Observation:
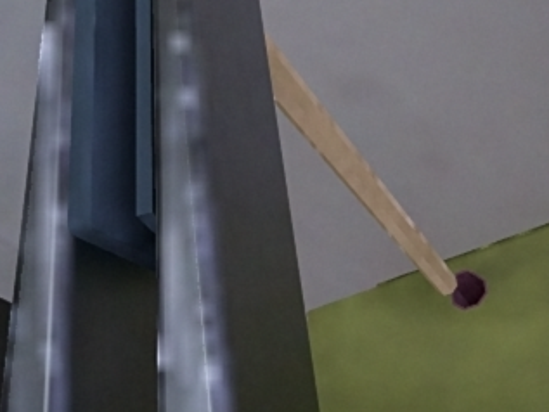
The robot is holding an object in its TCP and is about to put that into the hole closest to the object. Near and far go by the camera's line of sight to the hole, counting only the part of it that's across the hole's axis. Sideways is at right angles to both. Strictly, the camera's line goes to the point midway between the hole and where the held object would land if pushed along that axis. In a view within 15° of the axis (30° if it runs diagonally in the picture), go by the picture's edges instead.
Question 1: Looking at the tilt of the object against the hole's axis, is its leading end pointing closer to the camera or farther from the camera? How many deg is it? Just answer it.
Farther, 8.9°
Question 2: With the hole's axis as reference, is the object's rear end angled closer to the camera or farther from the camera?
Closer
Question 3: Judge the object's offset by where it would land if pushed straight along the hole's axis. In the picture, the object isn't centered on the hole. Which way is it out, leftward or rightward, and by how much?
Leftward, 2.6 mm
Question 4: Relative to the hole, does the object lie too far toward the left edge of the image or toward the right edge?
It lies too far toward the left edge.
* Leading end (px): (446, 281)
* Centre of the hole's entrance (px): (468, 288)
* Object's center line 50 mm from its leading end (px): (340, 152)
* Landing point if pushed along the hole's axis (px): (460, 299)
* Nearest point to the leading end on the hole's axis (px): (454, 270)
